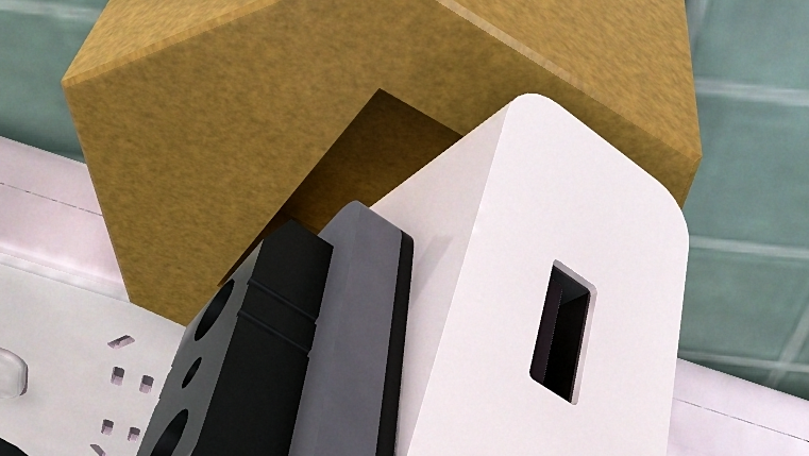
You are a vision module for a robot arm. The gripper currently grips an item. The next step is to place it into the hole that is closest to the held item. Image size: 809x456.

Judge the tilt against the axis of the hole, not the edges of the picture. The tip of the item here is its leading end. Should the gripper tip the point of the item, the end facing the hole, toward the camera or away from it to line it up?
Away from it

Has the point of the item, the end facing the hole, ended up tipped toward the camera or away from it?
Toward the camera

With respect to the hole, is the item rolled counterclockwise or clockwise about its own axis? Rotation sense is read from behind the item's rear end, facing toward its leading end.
Clockwise

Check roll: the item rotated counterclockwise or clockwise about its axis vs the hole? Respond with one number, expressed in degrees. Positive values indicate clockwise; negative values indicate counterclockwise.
4

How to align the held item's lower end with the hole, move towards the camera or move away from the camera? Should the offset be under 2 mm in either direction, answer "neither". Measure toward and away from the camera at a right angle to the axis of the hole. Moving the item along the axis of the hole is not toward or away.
Away

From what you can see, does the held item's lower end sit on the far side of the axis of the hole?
No

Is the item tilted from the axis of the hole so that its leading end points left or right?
Right

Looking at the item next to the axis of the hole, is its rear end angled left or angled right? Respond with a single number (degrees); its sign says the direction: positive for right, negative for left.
-7

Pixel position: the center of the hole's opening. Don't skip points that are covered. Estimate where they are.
[371, 243]

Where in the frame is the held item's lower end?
[467, 231]

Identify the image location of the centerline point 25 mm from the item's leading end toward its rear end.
[415, 407]

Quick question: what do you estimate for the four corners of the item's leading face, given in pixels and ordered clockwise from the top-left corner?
[302, 255], [531, 83], [682, 199], [424, 332]

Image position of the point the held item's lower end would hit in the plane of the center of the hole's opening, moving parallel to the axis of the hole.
[474, 172]

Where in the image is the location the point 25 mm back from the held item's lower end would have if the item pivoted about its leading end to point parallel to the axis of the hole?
[447, 405]
